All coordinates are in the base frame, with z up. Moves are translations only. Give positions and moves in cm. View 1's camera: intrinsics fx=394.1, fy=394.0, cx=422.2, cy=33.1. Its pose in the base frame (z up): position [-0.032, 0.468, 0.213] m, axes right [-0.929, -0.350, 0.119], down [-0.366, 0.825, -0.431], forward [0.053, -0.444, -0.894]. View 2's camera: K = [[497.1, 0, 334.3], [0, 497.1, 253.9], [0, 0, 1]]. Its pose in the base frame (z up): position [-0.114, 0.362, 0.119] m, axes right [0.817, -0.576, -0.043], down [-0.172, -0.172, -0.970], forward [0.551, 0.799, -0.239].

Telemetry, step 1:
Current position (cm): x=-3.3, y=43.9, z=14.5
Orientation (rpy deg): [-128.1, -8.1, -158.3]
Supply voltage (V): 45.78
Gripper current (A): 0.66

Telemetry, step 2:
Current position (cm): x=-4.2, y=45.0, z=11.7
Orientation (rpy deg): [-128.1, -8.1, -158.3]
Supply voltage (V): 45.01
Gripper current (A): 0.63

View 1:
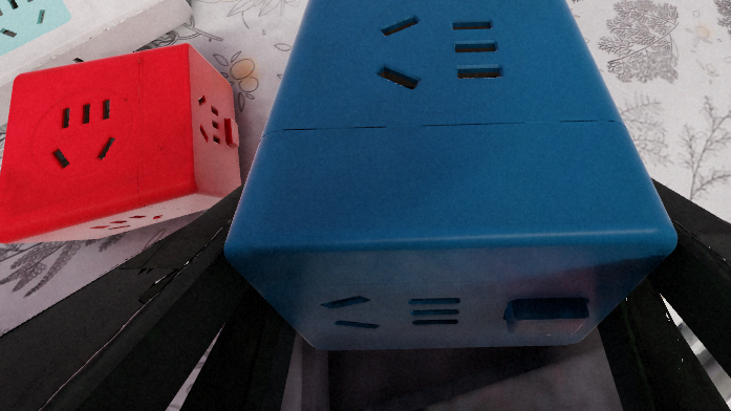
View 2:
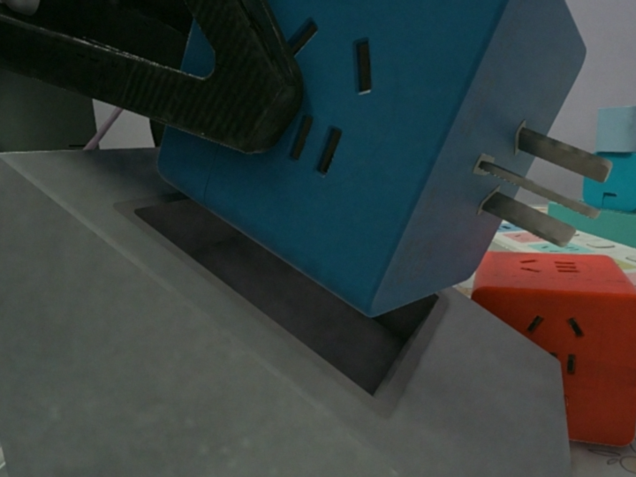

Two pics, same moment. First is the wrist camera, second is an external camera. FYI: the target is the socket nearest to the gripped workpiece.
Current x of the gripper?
-4.2 cm
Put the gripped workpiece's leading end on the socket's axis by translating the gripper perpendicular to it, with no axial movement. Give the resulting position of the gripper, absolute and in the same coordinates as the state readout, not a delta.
x=-3.9, y=45.2, z=11.7
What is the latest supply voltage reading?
45.01 V
